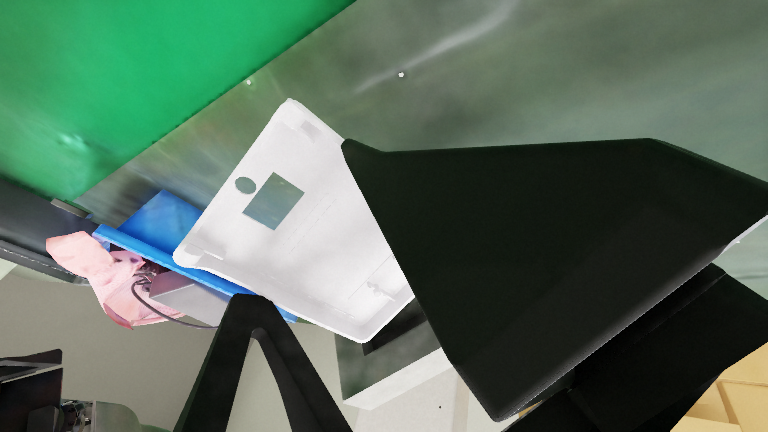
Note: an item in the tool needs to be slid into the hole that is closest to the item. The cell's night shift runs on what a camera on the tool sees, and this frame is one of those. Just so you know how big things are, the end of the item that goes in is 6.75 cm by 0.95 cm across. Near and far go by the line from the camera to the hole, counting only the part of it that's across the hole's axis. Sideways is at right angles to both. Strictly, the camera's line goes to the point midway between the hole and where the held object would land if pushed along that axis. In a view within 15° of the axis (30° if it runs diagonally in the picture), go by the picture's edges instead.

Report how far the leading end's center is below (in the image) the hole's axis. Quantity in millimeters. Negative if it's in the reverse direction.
-5.3

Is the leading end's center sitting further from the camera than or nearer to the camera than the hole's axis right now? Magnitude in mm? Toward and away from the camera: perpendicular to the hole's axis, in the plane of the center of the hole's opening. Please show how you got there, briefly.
Leading end at [410, 291], hole at [417, 312]
Gap along the axis ≈ 19.8 mm
Pushed straight in, it lands at [428, 307]
Its miss has a component of 5.0 px nearer to the camera
Scale that way ≈ 1.76 px/mm
Offset = 5.0 / 1.76 = 2.8 mm
Final answer: nearer, 2.8 mm

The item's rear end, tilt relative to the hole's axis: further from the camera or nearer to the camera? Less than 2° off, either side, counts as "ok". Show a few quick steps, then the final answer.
Leading end at [410, 291]
50 mm back along its center line: [321, 237]
If it were straight, that would be at [345, 232]
The difference has a component of 19.4 px further from the camera
At about 1.57 px/mm, that's 19.4 / 1.57 = 12.4 mm
Its rear end leans asin(12.4 / 50) = 14° that way, so its leading end points nearer to the camera
Final answer: further

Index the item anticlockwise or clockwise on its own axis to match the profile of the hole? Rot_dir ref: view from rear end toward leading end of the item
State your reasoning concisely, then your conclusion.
Across its leading end, its midline runs from [364, 336] to [462, 241]
Matched to the hole, that would run from [363, 331] to [464, 245]
So it's rolled about 5° anticlockwise
Final answer: clockwise
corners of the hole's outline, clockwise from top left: [359, 334], [471, 268], [484, 287], [364, 356]
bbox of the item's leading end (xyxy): [362, 236, 467, 344]
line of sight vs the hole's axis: 33°
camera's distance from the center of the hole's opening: 15.1 cm
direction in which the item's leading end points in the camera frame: [0.72, 0.53, 0.44]
